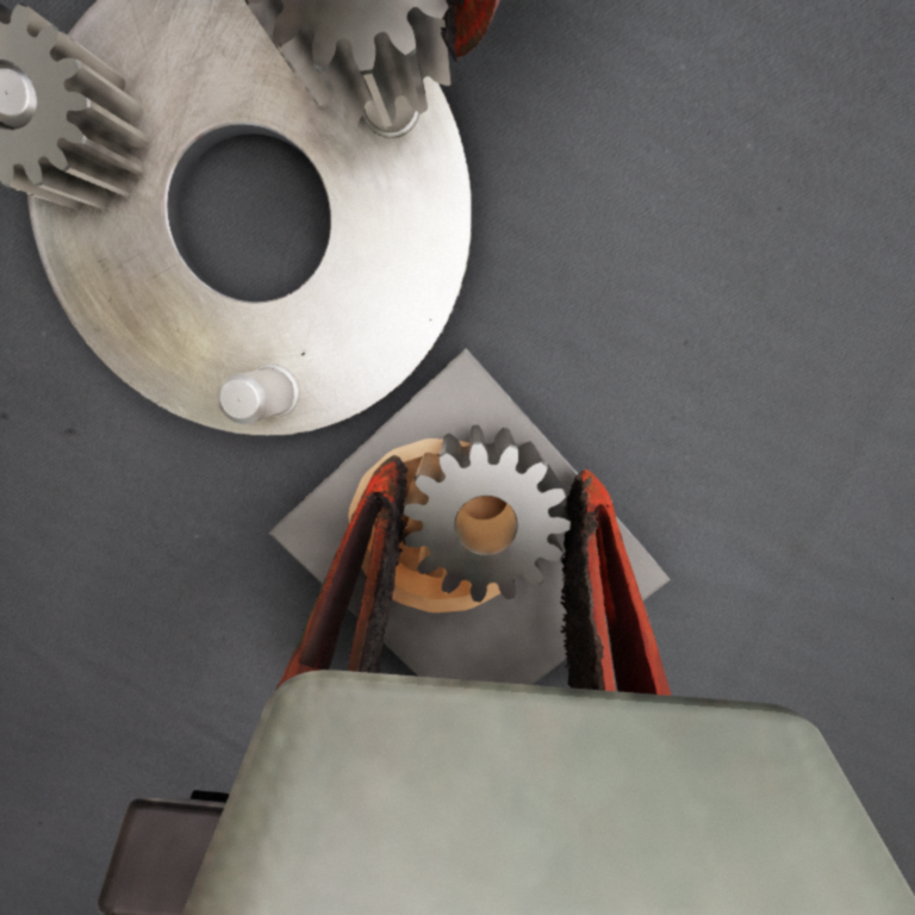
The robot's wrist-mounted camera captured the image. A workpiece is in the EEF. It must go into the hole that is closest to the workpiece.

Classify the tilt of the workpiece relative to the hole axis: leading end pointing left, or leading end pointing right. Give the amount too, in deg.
left, 1 degree

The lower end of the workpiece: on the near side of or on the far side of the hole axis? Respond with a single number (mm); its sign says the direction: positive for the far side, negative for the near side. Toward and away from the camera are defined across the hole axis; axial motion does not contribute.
-12.4

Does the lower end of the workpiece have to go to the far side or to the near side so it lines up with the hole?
far side

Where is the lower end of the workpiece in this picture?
(483,495)

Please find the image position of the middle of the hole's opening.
(440,529)

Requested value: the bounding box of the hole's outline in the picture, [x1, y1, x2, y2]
[364, 454, 517, 598]

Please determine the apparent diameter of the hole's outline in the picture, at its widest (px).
154 px

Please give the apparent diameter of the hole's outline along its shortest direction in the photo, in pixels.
144 px

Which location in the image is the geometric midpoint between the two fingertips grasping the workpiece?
(485,489)

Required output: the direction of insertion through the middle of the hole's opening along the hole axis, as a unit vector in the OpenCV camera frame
[0.03, -0.23, 0.97]

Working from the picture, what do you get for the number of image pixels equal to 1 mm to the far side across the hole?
3.1

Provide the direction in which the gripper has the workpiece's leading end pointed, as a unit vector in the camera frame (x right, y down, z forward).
[0.02, -0.23, 0.97]

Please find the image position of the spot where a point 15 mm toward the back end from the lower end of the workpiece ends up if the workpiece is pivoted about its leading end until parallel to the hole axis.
(484,511)

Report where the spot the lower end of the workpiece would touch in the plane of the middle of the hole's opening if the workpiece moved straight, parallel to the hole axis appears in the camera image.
(482,492)
